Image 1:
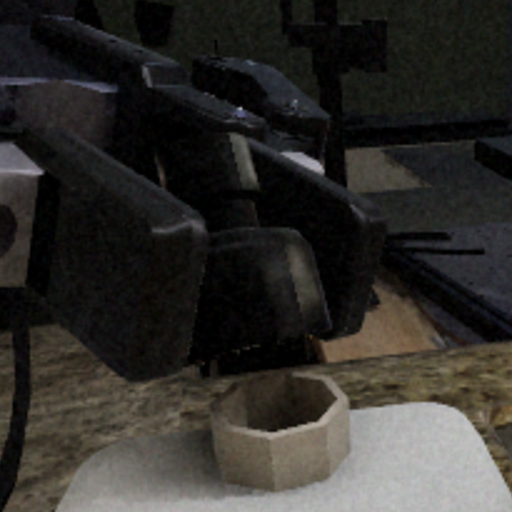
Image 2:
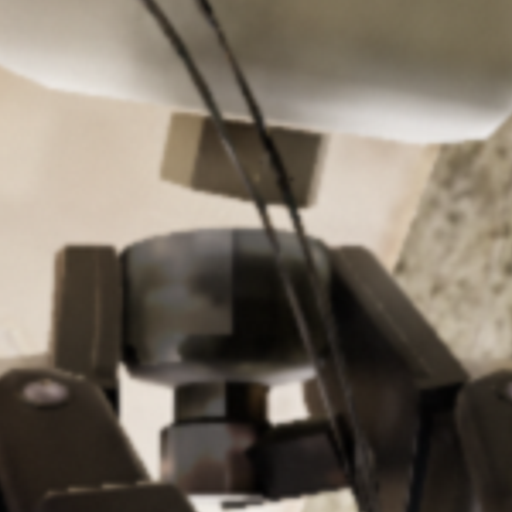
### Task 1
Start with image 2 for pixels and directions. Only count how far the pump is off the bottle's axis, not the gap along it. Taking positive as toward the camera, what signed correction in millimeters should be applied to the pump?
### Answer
-3.6 mm
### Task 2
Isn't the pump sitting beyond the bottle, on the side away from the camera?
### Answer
No
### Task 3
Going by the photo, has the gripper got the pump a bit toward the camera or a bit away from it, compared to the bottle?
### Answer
A bit toward the camera, 3.6 mm.
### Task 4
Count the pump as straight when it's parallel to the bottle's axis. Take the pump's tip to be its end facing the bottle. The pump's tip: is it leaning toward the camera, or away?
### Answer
away
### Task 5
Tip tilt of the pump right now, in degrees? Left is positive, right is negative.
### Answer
+10.6°
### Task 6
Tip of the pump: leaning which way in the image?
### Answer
Left
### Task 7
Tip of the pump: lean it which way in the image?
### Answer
Right
